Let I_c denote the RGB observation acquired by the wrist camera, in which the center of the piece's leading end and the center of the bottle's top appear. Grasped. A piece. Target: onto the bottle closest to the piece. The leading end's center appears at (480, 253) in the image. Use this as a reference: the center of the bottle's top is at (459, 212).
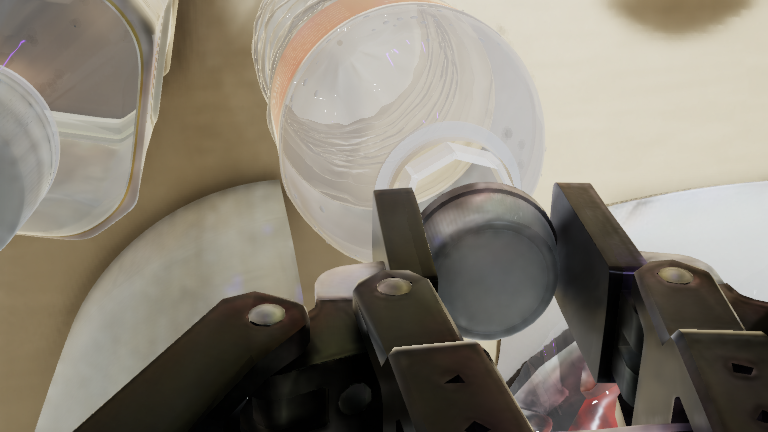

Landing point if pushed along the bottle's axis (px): (474, 245)
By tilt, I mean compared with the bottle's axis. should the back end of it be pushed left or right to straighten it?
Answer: right
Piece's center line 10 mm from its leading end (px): (490, 278)
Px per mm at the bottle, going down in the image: 4.8
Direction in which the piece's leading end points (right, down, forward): [-0.08, -0.42, 0.91]
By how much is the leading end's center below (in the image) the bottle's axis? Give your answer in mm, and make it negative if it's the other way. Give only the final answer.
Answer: 7
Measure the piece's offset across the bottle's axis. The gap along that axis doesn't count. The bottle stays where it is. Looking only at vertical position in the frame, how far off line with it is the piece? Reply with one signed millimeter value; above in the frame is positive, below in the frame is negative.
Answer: -7 mm
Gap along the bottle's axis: 4 mm
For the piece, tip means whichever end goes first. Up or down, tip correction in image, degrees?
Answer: Down 4°
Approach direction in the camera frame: [-0.17, -0.35, 0.92]
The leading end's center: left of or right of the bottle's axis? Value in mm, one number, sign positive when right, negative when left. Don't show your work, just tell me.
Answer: 3
